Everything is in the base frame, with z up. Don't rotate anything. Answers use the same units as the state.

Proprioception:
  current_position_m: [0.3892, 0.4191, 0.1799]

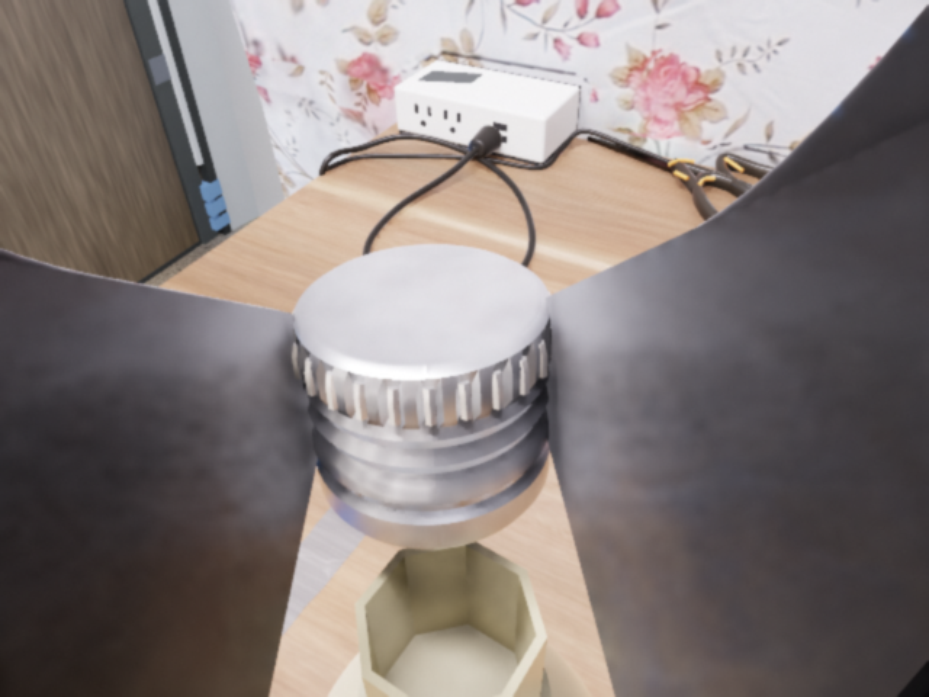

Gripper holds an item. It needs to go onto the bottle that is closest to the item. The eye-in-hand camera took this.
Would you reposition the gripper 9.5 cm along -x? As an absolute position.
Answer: [0.2942, 0.4191, 0.1799]
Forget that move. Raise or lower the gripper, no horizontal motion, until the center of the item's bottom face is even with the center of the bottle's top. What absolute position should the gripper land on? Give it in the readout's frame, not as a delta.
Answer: [0.3892, 0.4191, 0.1659]
